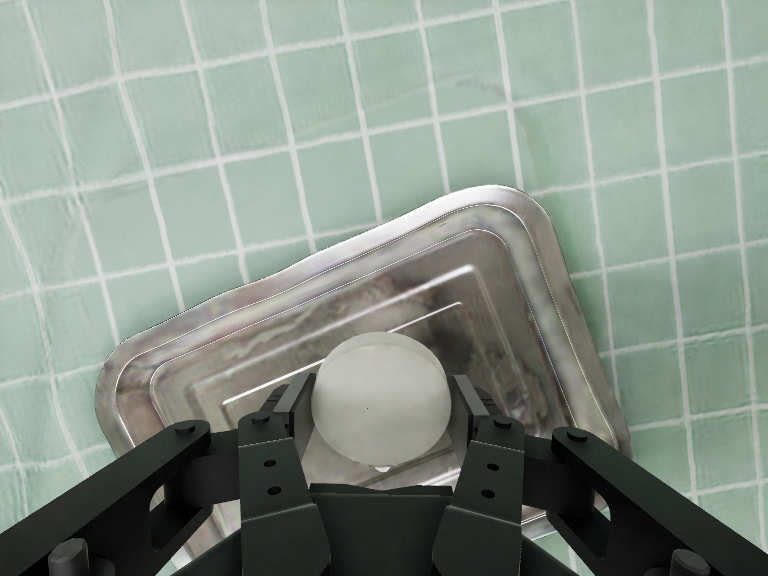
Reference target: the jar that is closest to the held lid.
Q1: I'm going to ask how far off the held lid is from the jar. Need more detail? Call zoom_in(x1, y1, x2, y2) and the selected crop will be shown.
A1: zoom_in(280, 240, 550, 510)
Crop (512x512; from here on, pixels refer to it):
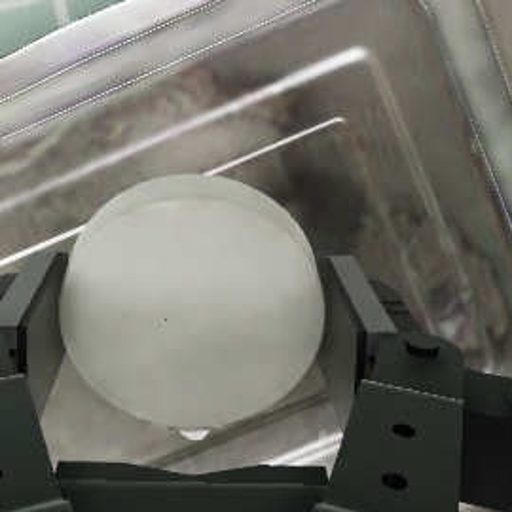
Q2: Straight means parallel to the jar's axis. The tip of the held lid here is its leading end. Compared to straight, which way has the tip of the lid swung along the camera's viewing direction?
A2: Toward the camera
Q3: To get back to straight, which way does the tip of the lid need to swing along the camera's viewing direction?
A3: Away from the camera
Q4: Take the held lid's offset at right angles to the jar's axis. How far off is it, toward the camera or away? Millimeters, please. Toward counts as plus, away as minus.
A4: +18.2 mm
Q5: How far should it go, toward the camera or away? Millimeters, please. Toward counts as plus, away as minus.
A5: -18.2 mm
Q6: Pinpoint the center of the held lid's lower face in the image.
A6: (192, 287)
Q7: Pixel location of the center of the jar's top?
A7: (189, 340)
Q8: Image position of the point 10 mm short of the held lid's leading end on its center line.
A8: (191, 316)
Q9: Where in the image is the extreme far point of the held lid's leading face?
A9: (194, 391)
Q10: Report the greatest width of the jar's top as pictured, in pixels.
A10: 197
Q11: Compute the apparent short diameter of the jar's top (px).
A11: 184
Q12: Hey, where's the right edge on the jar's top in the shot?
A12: (288, 338)
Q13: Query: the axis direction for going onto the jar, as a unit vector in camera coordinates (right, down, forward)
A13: [-0.02, -0.12, 0.99]
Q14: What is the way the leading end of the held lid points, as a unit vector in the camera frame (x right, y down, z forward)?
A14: [0.00, -0.30, 0.95]
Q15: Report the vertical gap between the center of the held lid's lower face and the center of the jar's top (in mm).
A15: 13.4
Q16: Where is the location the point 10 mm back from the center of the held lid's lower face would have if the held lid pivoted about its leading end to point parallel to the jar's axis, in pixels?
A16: (192, 307)
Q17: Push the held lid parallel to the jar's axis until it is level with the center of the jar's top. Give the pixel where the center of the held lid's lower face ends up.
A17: (191, 265)
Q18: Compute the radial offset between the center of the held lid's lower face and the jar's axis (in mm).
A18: 18.2
